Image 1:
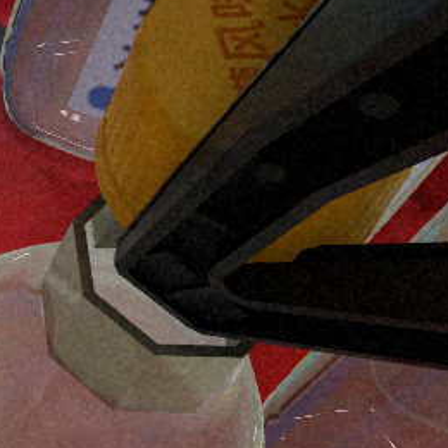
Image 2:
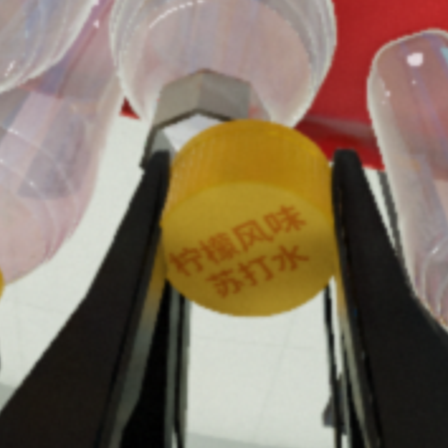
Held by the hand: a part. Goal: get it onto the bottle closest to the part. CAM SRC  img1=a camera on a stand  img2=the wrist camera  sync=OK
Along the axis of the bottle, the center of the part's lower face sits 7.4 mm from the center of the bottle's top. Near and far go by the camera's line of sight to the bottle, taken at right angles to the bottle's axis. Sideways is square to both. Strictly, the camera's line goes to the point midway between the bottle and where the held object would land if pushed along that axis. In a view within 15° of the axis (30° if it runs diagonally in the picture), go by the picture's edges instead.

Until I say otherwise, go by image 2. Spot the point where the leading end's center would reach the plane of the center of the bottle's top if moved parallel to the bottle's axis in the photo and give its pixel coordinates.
(251, 169)
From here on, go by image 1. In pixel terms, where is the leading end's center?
(233, 170)
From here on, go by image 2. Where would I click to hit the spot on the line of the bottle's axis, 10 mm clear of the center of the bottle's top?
(200, 196)
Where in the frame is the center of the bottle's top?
(204, 164)
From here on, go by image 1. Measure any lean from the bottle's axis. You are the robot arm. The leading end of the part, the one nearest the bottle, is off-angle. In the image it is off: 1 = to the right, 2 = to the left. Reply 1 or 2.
1
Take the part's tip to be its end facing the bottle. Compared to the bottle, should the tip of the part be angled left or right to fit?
Left.
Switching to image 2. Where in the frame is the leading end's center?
(251, 192)
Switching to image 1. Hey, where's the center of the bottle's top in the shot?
(180, 261)
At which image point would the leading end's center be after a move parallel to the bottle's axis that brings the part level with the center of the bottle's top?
(210, 205)
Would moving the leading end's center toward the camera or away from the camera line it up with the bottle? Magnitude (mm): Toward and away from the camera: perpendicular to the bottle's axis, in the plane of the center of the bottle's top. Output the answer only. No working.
9.1 mm toward
